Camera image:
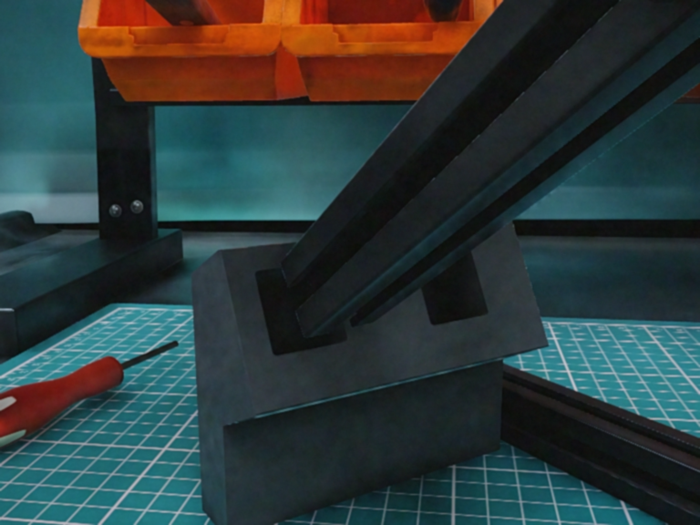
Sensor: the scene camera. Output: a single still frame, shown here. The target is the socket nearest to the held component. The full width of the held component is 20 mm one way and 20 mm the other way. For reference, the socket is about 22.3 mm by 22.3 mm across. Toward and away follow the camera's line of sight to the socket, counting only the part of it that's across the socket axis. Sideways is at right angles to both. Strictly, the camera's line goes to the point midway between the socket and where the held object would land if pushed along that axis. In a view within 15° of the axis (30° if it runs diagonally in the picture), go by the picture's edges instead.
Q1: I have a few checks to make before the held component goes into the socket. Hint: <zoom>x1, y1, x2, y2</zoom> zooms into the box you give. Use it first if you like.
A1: <zoom>150, 90, 580, 520</zoom>
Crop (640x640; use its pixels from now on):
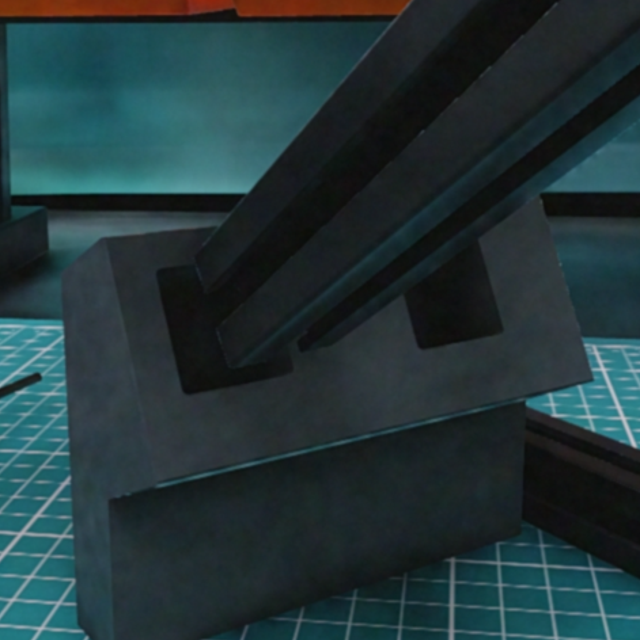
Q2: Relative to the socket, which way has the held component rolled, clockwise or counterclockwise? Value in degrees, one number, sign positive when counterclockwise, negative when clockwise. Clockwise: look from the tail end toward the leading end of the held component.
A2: 2
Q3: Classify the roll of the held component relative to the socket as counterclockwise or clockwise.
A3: counterclockwise
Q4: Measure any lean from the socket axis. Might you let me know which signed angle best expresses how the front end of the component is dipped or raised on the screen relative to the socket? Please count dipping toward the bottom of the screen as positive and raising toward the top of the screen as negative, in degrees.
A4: +7°
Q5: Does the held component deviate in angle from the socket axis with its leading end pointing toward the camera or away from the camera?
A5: away
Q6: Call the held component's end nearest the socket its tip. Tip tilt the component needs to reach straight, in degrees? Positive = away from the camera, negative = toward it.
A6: -2°
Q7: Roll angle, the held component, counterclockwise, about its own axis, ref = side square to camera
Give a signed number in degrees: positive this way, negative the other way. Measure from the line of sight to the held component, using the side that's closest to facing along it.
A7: -28
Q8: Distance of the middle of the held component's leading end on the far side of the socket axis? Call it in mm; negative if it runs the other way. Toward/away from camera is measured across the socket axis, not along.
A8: 0.0
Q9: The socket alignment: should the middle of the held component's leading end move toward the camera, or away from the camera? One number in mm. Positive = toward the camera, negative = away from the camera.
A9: 0.0
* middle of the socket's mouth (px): (226, 322)
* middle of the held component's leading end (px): (265, 299)
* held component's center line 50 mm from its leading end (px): (413, 163)
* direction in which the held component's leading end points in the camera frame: [-0.40, 0.38, 0.84]
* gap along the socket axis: 15.1 mm
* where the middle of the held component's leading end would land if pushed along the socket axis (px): (225, 321)
